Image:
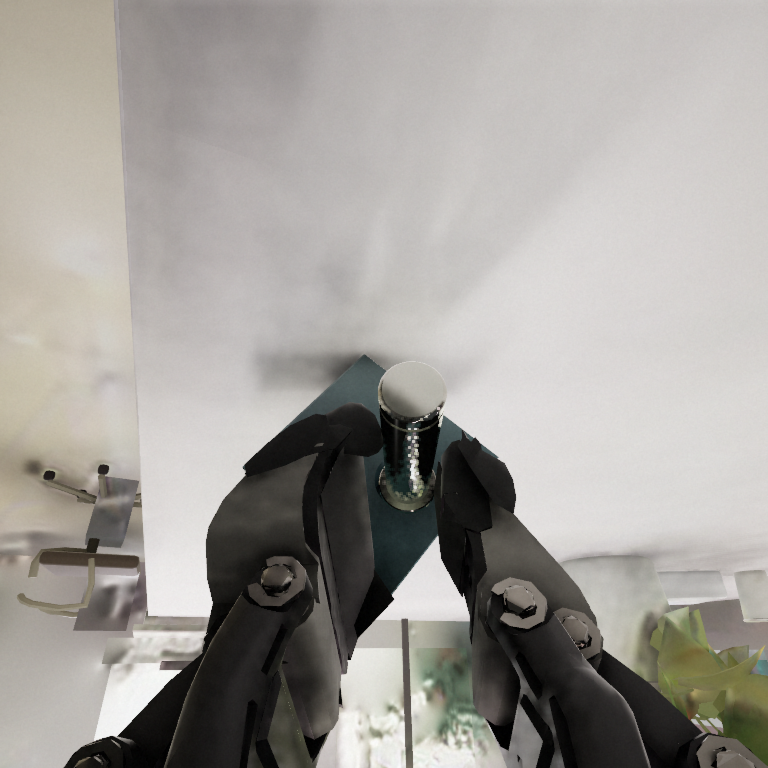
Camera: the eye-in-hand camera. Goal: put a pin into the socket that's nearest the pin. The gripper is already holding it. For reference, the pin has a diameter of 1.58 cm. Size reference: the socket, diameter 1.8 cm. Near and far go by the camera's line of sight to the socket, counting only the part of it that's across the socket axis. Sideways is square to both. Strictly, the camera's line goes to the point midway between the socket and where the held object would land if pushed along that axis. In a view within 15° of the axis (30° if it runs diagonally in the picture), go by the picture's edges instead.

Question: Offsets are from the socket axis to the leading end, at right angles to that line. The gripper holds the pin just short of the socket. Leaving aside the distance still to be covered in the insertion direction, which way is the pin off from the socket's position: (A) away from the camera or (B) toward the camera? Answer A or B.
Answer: B

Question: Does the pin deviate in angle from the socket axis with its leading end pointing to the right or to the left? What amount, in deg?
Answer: Right, 4.8 degrees

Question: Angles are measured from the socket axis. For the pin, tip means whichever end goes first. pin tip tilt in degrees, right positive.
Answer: 4.8

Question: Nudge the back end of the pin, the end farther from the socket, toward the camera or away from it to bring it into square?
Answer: Away from it

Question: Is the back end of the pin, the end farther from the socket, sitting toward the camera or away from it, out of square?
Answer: Toward the camera

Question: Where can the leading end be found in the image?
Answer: (407, 485)

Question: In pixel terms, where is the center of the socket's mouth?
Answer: (403, 480)

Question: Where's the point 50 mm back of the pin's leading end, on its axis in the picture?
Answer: (411, 409)

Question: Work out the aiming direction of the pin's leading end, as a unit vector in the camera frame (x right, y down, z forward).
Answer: [0.03, 0.47, 0.88]

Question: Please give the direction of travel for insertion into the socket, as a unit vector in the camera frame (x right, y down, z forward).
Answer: [-0.07, 0.49, 0.87]

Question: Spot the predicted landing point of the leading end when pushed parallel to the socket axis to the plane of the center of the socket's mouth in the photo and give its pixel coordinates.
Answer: (401, 502)
